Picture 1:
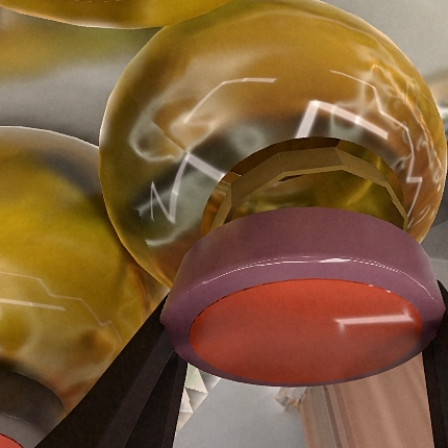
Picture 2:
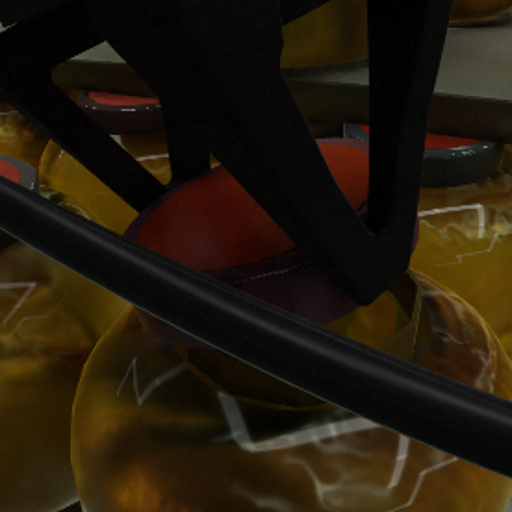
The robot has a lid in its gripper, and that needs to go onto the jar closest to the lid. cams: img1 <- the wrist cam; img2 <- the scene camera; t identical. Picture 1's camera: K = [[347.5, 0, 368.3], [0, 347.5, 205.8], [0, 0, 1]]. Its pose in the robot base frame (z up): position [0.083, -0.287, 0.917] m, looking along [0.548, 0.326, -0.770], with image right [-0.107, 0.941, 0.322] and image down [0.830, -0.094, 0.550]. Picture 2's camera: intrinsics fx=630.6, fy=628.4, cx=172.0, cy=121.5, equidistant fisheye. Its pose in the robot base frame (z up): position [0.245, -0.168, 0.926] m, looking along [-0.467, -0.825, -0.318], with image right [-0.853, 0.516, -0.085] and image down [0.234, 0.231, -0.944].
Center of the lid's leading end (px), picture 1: (312, 292)
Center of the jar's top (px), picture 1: (317, 253)
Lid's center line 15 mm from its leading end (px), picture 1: (311, 342)
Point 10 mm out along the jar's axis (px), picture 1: (324, 275)
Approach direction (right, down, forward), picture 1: [-0.32, -0.55, 0.77]
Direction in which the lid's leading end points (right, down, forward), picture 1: [-0.10, -0.70, 0.70]
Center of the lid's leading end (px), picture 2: (273, 253)
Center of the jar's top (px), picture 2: (299, 288)
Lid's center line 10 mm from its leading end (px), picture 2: (261, 218)
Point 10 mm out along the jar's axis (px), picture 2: (300, 255)
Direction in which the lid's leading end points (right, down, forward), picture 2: [0.34, 0.91, 0.23]
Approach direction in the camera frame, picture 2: [0.09, 0.94, 0.32]
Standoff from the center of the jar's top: 11.0 mm
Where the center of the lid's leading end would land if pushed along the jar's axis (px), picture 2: (273, 290)
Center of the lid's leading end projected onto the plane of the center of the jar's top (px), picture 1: (305, 267)

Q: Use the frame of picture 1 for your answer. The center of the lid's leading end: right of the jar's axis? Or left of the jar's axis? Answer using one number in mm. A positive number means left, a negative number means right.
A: +4.9

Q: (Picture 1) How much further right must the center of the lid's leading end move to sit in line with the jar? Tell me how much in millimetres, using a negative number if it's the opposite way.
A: +4.9

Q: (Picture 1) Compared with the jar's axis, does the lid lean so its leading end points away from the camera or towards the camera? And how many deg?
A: Towards, 8°

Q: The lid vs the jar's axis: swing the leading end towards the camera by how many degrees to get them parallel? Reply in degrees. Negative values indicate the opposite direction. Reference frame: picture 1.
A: -8

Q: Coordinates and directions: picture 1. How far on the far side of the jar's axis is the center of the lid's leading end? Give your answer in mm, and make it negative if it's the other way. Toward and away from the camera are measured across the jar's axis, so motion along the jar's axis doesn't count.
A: +4.5

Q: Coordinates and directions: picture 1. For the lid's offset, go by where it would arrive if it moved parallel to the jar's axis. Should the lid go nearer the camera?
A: Yes
